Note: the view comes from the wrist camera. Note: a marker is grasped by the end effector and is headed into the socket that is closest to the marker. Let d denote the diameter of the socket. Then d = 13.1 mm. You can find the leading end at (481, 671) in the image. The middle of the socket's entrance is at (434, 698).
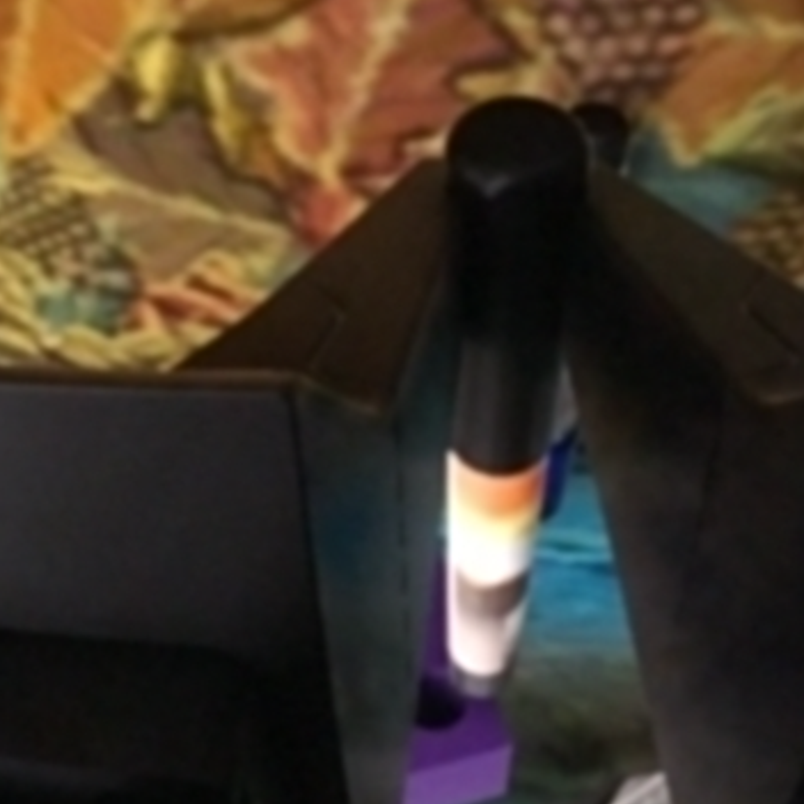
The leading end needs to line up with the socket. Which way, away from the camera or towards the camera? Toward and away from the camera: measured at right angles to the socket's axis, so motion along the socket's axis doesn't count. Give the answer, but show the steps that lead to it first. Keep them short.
Leading end at (481, 671), socket at (434, 698)
Gap along the axis ≈ 1.9 mm
Pushed straight in, it lands at (481, 675)
Its miss has a component of 23.3 px away from the camera
Scale that way ≈ 4.74 px/mm
Offset = 23.3 / 4.74 = 4.9 mm
So: towards
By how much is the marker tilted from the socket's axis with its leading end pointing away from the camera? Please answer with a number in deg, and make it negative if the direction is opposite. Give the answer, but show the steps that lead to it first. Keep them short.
Leading end at (481, 671)
50 mm back along its center line: (490, 559)
If it were straight, that would be at (487, 553)
The difference has a component of 5.9 px towards the camera
At about 5.79 px/mm, that's 5.9 / 5.79 = 1.0 mm
Its back end leans asin(1.0 / 50) = 1° that way, so its leading end points away from the camera
So: 1
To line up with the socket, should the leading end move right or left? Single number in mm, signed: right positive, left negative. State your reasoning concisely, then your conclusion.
Leading end at (481, 671), socket at (434, 698)
Gap along the axis ≈ 1.9 mm
Pushed straight in, it lands at (481, 675)
Its miss has a component of 47.3 px right
Scale that way ≈ 5.28 px/mm
Offset = 47.3 / 5.28 = 9.0 mm
So: -9.0
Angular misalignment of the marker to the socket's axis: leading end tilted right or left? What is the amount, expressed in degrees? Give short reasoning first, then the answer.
Leading end at (481, 671)
50 mm back along its center line: (490, 559)
If it were straight, that would be at (487, 553)
The difference has a component of 2.5 px right
At about 6.69 px/mm, that's 2.5 / 6.69 = 0.4 mm
Its back end leans asin(0.4 / 50) = 0° that way
So: 0°
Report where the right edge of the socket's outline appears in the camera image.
(469, 698)
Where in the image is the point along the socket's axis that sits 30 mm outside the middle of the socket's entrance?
(430, 638)
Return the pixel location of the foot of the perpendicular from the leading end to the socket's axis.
(434, 695)
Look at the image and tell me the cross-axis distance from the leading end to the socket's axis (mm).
10.2
